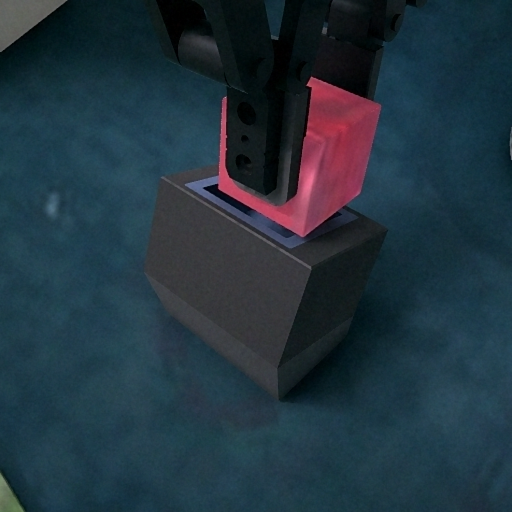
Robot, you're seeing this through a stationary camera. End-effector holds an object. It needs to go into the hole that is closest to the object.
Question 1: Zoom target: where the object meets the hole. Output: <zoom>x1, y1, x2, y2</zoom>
<zoom>90, 80, 370, 360</zoom>
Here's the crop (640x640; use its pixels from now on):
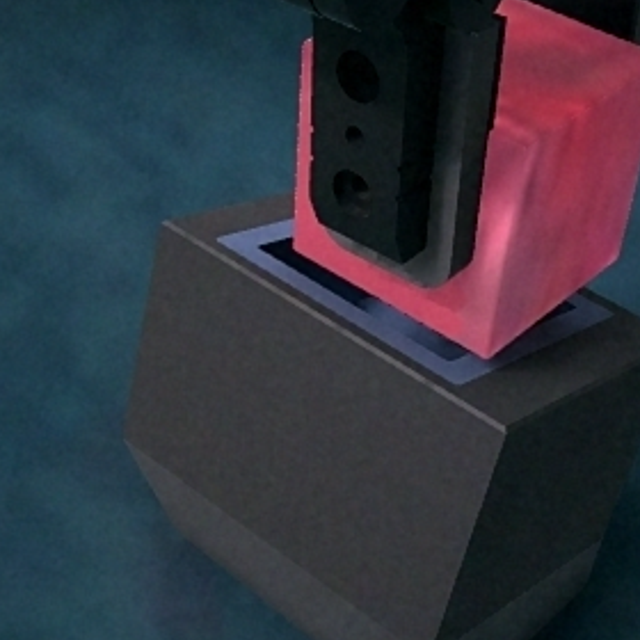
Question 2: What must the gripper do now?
Tilt the object's back end 7° right and 13° away from the camera, pivoting on its leading end. Move the object 4.4 mm left and 2.2 mm away from the camera. Then push it straight in.
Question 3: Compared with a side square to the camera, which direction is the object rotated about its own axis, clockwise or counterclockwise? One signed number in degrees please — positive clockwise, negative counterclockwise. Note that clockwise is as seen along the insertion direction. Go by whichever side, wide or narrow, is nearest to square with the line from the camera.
32
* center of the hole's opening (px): [420, 277]
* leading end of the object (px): [457, 254]
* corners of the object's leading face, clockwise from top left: [291, 250], [433, 164], [619, 258], [486, 362]
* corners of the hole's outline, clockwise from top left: [255, 246], [397, 208], [578, 307], [449, 362]
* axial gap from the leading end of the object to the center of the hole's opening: 6.3 mm
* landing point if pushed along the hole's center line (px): [446, 291]
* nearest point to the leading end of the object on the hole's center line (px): [431, 241]
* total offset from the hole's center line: 4.9 mm
